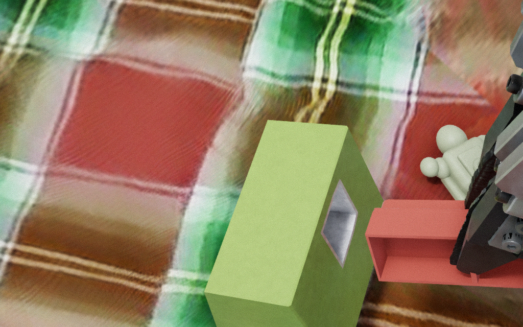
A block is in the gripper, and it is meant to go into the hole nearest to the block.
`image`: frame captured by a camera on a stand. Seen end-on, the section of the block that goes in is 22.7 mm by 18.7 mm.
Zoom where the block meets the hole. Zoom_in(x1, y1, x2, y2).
zoom_in(270, 117, 480, 327)
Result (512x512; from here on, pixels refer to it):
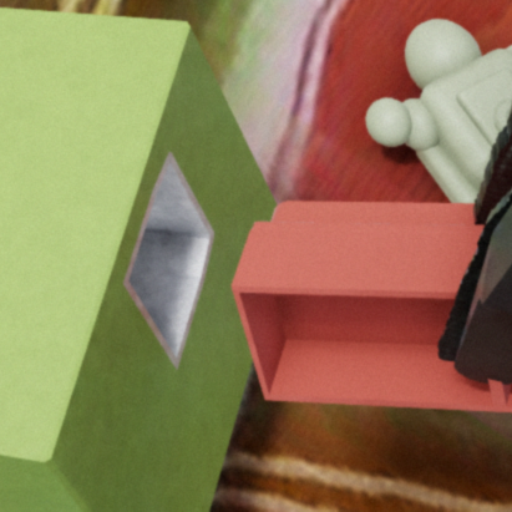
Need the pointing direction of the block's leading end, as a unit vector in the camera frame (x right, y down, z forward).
[-0.91, 0.00, 0.42]
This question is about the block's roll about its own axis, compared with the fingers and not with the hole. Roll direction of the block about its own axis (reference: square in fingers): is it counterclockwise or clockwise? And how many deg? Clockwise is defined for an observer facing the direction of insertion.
11 degrees clockwise
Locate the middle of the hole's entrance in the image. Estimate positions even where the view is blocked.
(172, 259)
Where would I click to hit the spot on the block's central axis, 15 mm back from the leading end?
(367, 299)
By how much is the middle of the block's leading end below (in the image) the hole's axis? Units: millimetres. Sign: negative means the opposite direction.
3.6
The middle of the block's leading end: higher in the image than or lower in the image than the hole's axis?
Lower
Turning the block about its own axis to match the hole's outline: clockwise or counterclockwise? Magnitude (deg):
17 degrees counterclockwise
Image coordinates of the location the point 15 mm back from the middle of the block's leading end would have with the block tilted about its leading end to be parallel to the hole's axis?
(366, 310)
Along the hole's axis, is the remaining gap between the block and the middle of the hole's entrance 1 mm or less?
No
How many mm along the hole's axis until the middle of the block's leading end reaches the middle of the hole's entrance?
15.3 mm
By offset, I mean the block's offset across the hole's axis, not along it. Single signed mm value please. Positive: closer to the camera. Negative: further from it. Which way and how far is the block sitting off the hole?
2.1
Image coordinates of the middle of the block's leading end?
(263, 296)
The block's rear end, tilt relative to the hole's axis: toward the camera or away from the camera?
Away
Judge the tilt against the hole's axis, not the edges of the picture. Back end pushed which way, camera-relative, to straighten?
Toward the camera.
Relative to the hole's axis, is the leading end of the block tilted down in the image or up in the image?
Down
